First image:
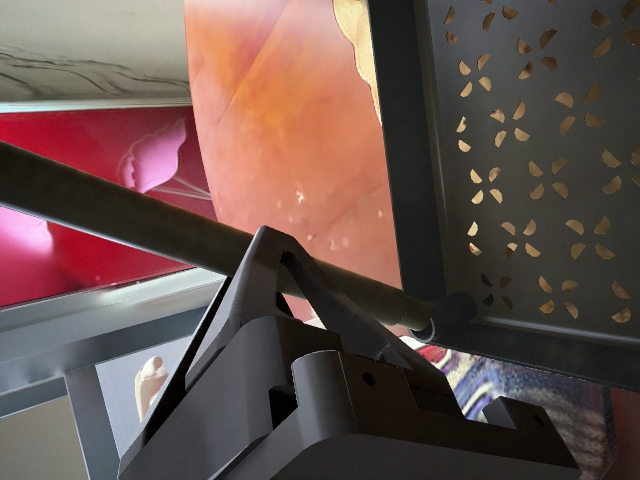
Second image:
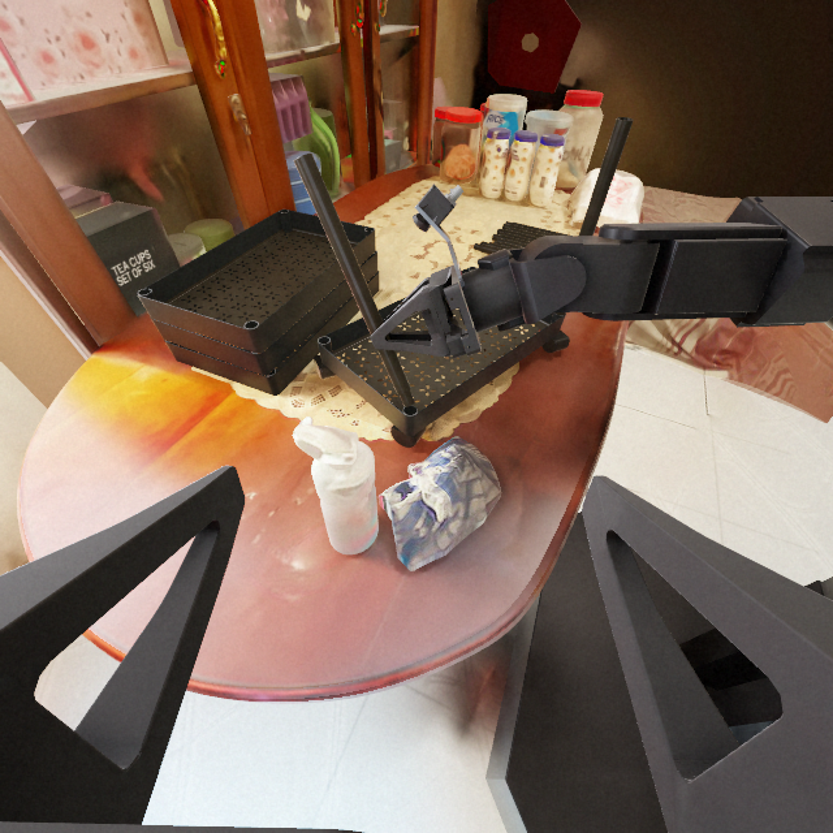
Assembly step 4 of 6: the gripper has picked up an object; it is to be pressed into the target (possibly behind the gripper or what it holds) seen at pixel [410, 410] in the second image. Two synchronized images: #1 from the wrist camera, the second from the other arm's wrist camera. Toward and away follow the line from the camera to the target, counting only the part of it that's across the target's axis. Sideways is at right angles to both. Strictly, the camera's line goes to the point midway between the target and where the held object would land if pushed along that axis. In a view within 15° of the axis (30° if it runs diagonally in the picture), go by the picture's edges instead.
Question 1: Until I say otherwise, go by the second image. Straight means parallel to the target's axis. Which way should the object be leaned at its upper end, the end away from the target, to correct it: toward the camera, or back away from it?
Toward the camera

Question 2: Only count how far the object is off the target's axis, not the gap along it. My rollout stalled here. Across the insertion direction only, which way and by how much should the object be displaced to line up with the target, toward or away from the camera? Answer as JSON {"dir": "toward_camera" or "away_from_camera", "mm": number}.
{"dir": "toward_camera", "mm": 7}

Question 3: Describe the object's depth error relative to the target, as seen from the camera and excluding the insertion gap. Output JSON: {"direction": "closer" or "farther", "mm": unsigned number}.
{"direction": "farther", "mm": 7}

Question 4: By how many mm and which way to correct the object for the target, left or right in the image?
1 mm right

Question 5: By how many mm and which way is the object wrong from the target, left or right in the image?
1 mm left

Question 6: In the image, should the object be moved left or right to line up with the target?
Right

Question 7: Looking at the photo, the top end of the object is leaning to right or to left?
left

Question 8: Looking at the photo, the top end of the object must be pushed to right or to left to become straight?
right

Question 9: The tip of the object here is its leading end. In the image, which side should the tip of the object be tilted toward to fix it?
Left
